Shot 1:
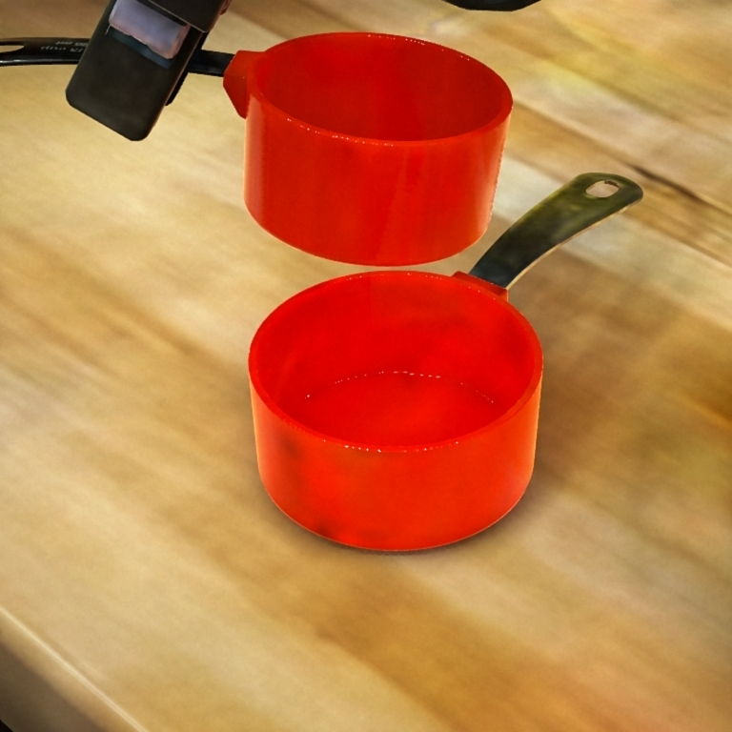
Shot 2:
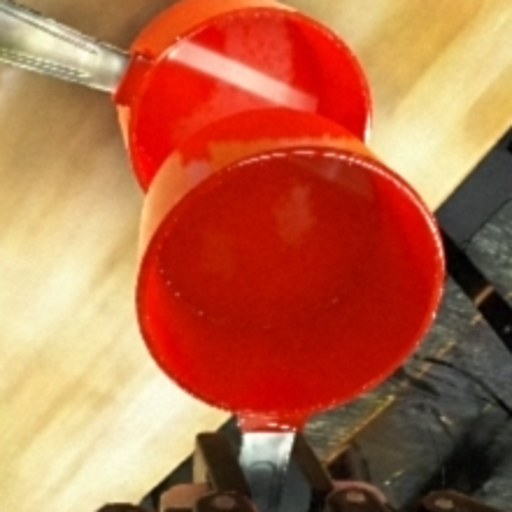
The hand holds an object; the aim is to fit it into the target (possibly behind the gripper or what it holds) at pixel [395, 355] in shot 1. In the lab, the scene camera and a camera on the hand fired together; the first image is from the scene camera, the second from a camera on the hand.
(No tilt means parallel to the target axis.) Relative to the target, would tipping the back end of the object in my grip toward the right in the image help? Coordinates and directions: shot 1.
No

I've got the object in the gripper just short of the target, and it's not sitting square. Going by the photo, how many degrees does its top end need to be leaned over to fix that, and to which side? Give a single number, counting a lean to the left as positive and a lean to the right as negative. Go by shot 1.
6°

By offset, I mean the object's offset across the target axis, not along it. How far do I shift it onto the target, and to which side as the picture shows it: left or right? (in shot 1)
7 mm to the right

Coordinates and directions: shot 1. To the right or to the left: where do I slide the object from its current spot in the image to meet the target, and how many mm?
To the right, 7 mm

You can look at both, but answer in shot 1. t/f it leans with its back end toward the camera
false

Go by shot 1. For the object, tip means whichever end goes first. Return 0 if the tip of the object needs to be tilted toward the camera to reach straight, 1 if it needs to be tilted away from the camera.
1

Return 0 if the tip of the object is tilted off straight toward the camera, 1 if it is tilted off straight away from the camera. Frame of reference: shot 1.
0

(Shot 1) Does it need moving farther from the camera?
No.
